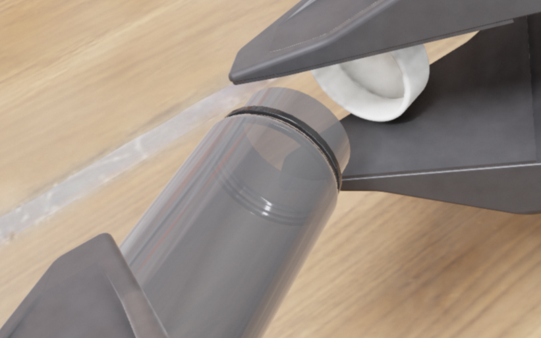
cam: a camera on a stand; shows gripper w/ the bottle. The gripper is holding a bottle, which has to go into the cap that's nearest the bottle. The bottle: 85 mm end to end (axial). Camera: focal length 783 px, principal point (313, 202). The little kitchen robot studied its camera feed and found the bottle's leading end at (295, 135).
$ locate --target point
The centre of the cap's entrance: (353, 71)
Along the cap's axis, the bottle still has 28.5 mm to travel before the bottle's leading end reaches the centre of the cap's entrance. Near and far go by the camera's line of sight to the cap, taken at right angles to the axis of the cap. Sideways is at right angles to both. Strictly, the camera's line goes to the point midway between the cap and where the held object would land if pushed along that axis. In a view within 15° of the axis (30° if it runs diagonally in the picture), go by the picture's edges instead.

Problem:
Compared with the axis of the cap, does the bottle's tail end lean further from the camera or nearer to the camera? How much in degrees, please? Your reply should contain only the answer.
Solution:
12° nearer

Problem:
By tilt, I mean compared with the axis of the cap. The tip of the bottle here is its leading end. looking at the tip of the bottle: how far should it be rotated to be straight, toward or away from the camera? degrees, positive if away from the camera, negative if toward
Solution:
-12°

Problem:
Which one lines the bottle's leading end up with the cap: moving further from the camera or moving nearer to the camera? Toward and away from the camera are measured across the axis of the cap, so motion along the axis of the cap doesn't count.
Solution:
further

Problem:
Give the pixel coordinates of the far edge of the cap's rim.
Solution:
(330, 95)

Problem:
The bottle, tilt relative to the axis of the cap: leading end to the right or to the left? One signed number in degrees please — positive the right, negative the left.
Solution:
-8

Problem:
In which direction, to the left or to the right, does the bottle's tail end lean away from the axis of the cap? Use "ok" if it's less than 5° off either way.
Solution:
right

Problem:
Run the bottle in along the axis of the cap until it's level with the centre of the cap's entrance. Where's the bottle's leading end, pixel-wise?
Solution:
(357, 70)

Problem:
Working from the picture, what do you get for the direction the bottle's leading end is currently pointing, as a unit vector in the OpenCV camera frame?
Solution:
[0.40, -0.67, 0.62]

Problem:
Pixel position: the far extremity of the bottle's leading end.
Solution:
(270, 163)

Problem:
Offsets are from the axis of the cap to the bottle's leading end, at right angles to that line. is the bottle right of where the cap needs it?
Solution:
yes
